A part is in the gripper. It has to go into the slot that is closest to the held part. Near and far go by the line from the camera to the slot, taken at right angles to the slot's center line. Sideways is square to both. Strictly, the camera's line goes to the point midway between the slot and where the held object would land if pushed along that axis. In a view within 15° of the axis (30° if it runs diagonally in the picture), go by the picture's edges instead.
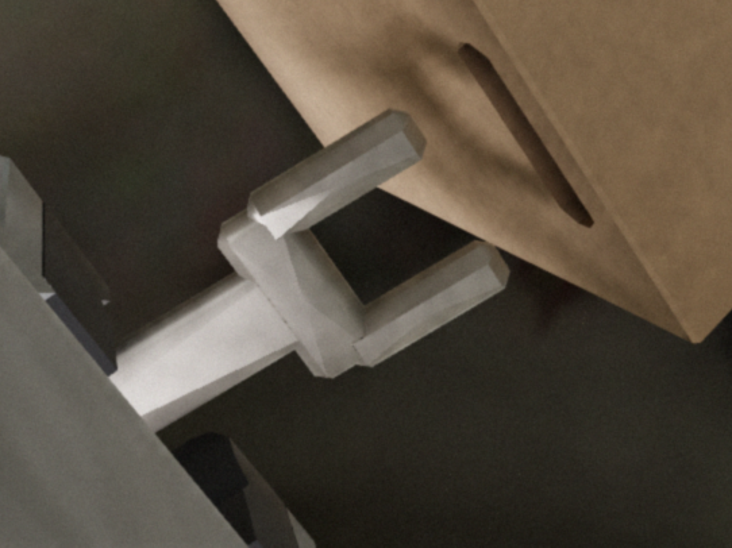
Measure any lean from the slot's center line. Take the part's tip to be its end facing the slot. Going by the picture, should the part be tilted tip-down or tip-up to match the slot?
tip-up
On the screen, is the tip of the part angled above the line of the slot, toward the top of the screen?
No
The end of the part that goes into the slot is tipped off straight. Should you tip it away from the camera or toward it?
away
